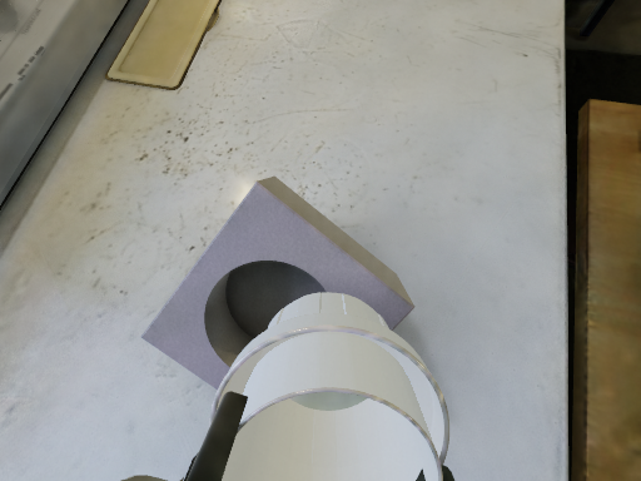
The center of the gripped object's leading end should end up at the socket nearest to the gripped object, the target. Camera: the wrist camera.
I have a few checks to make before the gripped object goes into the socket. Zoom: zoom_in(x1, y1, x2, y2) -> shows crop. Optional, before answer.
zoom_in(120, 91, 510, 481)
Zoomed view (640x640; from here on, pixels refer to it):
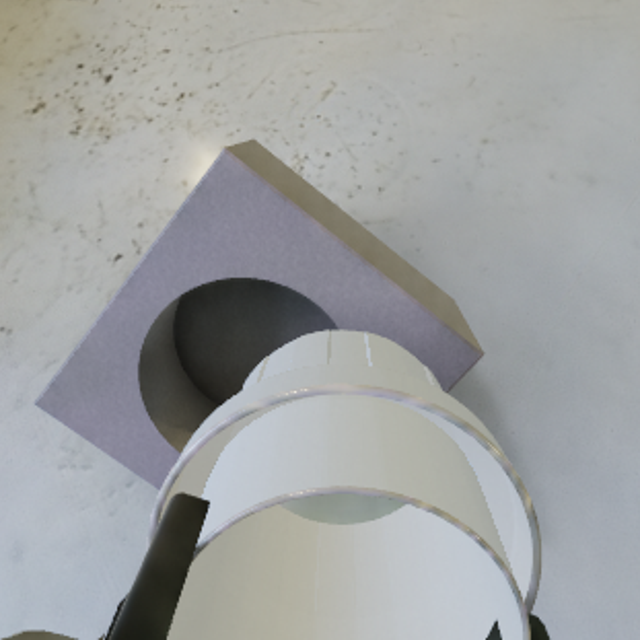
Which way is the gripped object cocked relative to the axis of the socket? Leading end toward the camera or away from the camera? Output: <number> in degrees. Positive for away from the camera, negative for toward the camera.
1
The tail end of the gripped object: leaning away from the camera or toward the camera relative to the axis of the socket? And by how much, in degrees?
toward, 1 degree
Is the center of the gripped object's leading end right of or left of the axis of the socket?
right
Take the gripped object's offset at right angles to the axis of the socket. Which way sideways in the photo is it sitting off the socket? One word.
right
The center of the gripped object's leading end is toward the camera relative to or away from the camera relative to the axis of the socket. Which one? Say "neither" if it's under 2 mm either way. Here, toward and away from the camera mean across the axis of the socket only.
toward
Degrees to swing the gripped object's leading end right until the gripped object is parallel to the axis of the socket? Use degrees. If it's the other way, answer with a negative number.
1
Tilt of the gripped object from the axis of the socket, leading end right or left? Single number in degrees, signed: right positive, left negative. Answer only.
-1
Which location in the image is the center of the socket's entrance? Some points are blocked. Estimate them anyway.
[246, 382]
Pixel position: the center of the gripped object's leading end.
[341, 429]
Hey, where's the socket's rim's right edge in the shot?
[353, 403]
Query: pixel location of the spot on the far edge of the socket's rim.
[229, 475]
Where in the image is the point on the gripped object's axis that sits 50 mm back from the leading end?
[343, 576]
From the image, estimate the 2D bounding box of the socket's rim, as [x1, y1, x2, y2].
[138, 278, 355, 476]
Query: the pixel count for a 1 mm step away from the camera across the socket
2.7
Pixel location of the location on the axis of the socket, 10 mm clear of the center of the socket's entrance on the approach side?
[240, 397]
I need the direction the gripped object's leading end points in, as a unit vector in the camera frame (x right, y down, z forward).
[0.02, -0.21, 0.98]
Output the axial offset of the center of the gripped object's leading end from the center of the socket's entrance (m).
0.0339 m
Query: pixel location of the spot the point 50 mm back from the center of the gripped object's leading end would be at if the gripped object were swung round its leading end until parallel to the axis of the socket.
[338, 582]
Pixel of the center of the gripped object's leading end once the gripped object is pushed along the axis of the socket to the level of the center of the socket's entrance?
[342, 371]
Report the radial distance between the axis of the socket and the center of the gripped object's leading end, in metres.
0.0324 m
